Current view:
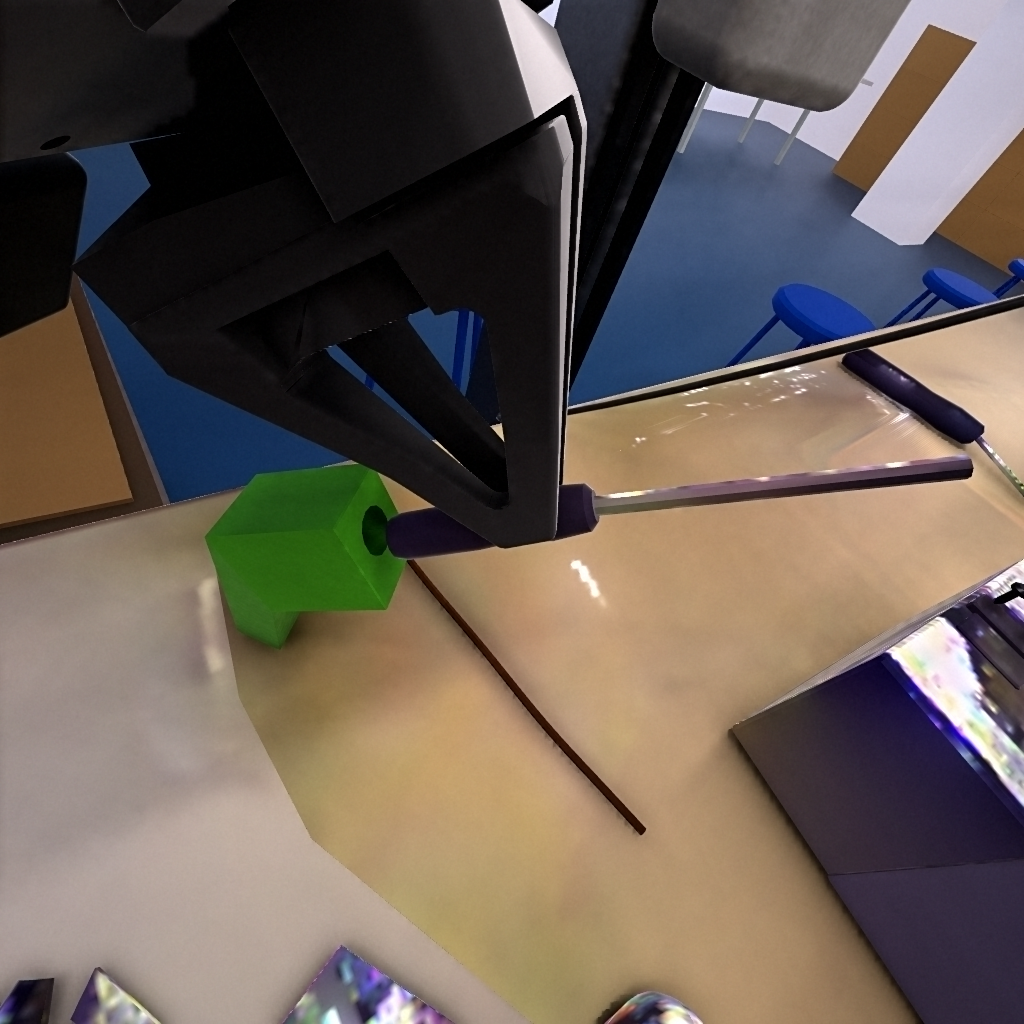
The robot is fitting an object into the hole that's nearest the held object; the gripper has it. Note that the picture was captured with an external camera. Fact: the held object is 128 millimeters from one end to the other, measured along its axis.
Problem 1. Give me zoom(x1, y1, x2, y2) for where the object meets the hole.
zoom(340, 440, 540, 640)
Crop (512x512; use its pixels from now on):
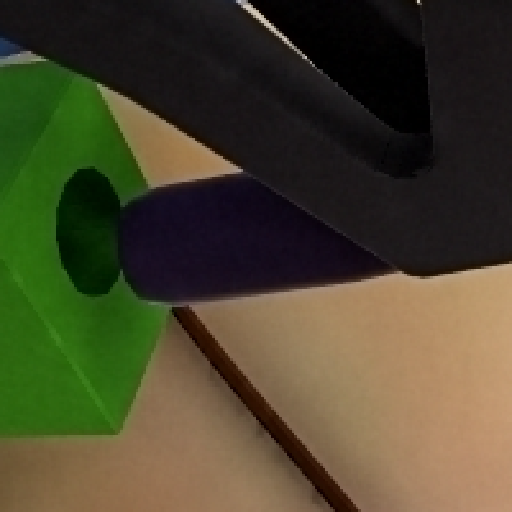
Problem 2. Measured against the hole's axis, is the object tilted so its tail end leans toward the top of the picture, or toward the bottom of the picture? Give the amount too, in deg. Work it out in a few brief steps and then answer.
Leading end at [138, 250]
20 mm back along its center line: [307, 226]
If it were straight, that would be at [312, 240]
The difference has a component of 13.7 px toward the top of the picture
At about 9.74 px/mm, that's 13.7 / 9.74 = 1.4 mm
Its tail end leans asin(1.4 / 20) = 4° that way, so its leading end points toward the bottom of the picture
=> Up, 4°
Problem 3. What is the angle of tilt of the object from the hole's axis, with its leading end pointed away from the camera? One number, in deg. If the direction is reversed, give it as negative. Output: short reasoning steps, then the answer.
Leading end at [138, 250]
20 mm back along its center line: [307, 226]
If it were straight, that would be at [312, 240]
The difference has a component of 4.1 px nearer to the camera
At about 3.58 px/mm, that's 4.1 / 3.58 = 1.1 mm
Its tail end leans asin(1.1 / 20) = 3° that way, so its leading end points further from the camera
=> 3
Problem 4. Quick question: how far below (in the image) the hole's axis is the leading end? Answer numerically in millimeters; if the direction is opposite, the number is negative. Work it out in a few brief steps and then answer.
Leading end at [138, 250], hole at [92, 232]
Gap along the axis ≈ 6.7 mm
Pushed straight in, it lands at [83, 253]
Its miss has a component of 20.4 px toward the bottom of the picture
Scale that way ≈ 9.14 px/mm
Offset = 20.4 / 9.14 = 2.2 mm
=> 2.2
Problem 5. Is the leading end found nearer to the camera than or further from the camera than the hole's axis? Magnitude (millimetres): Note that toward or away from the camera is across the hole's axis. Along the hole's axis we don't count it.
Nearer, 2.1 mm
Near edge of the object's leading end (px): [106, 252]
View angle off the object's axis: 58°
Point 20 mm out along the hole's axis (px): [260, 222]
